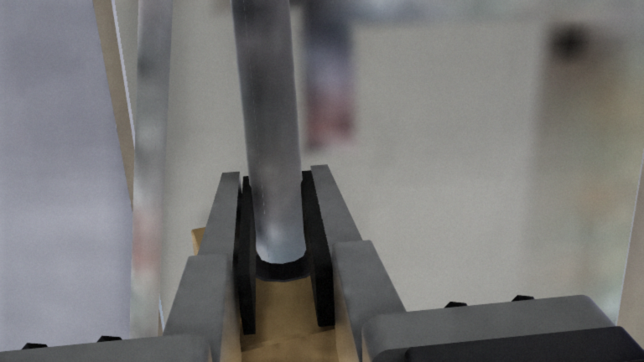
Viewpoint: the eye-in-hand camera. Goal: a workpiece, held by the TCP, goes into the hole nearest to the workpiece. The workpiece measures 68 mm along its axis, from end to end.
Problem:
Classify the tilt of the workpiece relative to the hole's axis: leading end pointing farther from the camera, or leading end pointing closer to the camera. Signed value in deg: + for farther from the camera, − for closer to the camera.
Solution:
0

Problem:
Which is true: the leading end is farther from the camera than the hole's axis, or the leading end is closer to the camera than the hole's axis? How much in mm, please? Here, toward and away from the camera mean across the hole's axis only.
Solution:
4 mm farther

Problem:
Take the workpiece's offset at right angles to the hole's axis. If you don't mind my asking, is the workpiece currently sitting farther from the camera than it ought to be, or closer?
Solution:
farther

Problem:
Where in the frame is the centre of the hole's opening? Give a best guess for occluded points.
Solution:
(284, 262)

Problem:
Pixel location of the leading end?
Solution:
(282, 254)

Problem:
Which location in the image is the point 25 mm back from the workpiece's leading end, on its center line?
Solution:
(273, 153)

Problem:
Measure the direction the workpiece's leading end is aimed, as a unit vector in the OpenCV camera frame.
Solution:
[0.06, 0.94, 0.34]

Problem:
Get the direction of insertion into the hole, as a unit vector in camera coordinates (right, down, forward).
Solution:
[0.05, 0.94, 0.34]

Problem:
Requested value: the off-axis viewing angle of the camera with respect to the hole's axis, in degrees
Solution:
62

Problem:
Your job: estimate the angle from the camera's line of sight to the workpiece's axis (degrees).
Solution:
63

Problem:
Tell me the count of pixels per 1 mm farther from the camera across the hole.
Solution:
2.0

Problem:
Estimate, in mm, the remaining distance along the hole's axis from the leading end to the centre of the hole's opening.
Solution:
0 mm

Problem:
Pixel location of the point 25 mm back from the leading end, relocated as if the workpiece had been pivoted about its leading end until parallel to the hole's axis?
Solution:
(274, 153)

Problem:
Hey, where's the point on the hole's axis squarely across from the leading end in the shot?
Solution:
(284, 261)
